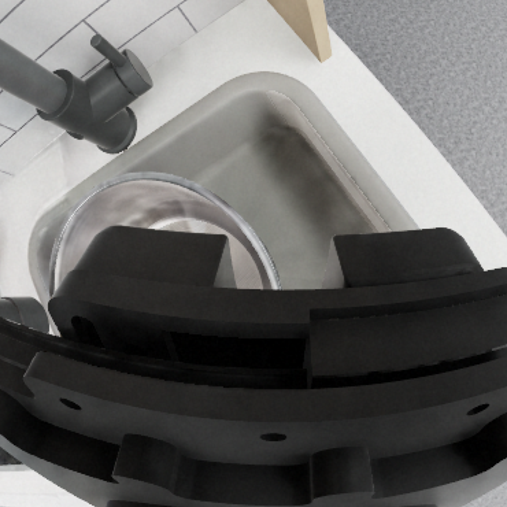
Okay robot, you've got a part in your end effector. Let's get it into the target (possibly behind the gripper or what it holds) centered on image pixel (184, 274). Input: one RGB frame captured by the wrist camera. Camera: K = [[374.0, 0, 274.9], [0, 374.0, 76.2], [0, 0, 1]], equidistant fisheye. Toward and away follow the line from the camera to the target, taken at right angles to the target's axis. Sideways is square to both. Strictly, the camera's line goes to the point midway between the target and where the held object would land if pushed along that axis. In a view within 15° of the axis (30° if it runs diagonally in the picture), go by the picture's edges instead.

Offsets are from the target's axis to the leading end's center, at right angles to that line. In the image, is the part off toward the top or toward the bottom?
Bottom

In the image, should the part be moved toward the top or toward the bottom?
Top

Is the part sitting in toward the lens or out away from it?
in

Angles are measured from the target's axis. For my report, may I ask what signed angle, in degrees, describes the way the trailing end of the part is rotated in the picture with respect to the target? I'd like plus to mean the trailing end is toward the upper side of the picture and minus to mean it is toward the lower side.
-4°

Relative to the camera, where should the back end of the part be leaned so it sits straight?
Toward the camera

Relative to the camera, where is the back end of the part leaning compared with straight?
Away from the camera

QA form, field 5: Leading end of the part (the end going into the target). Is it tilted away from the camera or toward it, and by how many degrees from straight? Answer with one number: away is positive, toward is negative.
-2°
